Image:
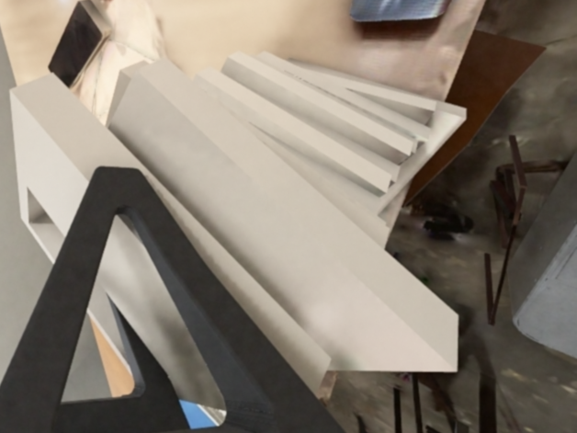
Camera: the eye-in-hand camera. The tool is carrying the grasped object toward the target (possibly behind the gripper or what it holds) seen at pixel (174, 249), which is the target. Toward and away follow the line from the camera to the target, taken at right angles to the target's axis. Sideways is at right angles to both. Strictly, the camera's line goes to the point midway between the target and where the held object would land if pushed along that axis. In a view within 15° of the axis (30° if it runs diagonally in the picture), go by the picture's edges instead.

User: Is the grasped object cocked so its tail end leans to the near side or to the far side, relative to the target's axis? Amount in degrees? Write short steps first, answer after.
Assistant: If it were straight, the grasped object would be seen about 64° from end-on
It's seen about 69° from end-on
Its tail end leans 69 - 64 = 5° to the far side, so its leading end points to the near side
Final answer: 5° to the far side
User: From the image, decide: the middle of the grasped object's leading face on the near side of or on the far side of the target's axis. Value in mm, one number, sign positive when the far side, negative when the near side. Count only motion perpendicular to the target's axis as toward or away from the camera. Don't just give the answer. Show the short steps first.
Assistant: Leading end at (118, 243), target at (174, 249)
Gap along the axis ≈ 15.1 mm
Pushed straight on, it lands at (139, 224)
Its miss has a component of 9.6 px to the far side
Scale that way ≈ 1.09 px/mm
Offset = 9.6 / 1.09 = 8.8 mm
Final answer: 8.8
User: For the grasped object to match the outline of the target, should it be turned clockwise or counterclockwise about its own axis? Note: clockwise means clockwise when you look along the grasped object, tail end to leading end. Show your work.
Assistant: Across its leading end, its midline runs from (47, 156) to (215, 360)
Matched to the target, that would run from (47, 152) to (210, 360)
So it's rolled about 4° counterclockwise
Final answer: Clockwise
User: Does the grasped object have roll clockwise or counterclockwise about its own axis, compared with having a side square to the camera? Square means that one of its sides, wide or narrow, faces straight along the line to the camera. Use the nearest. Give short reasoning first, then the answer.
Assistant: Across its leading end, its midline runs from (47, 156) to (215, 360)
Square to the camera, that would run from (48, 151) to (208, 360)
So it's rolled about 5° counterclockwise
Final answer: Counterclockwise
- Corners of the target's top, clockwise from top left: (135, 68), (459, 373), (201, 369), (70, 204)
